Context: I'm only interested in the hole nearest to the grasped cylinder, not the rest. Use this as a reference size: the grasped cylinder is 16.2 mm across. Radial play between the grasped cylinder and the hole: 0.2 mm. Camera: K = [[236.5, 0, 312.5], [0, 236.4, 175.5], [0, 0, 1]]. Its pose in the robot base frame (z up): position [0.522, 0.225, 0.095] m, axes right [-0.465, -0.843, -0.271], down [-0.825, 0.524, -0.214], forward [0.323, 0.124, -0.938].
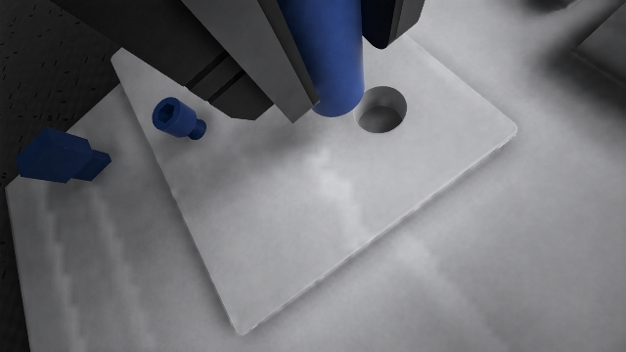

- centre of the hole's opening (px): (379, 109)
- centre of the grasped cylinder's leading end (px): (334, 89)
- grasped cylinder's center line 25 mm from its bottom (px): (312, 13)
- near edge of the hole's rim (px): (383, 132)
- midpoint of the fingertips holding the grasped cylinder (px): (314, 18)
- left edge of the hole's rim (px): (353, 114)
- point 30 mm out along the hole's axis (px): (378, 41)
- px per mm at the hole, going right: 3.2
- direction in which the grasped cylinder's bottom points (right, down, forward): [0.24, 0.17, 0.96]
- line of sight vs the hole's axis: 28°
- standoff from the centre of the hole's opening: 18 mm
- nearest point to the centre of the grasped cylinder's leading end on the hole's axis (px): (378, 75)
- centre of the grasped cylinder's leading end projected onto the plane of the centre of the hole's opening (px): (344, 119)
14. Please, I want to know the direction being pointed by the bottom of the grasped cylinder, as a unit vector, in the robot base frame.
[0.06, 0.01, -1.00]
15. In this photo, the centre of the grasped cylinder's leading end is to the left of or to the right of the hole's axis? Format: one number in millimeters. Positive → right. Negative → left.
-12
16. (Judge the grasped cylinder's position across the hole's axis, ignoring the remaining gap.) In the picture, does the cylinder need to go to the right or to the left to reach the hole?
It needs to go to the right.
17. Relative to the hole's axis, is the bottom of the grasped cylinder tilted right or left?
left
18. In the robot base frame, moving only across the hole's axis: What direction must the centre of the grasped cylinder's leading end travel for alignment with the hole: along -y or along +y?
-y
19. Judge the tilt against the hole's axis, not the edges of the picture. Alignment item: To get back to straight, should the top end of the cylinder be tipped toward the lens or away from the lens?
The top end should be tipped 3° away from the lens.
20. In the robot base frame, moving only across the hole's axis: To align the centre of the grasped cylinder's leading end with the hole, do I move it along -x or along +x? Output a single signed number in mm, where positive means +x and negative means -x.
-4
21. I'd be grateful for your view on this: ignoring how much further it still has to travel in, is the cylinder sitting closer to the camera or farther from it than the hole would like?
closer
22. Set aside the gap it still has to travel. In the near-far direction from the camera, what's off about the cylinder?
It's too near the camera.
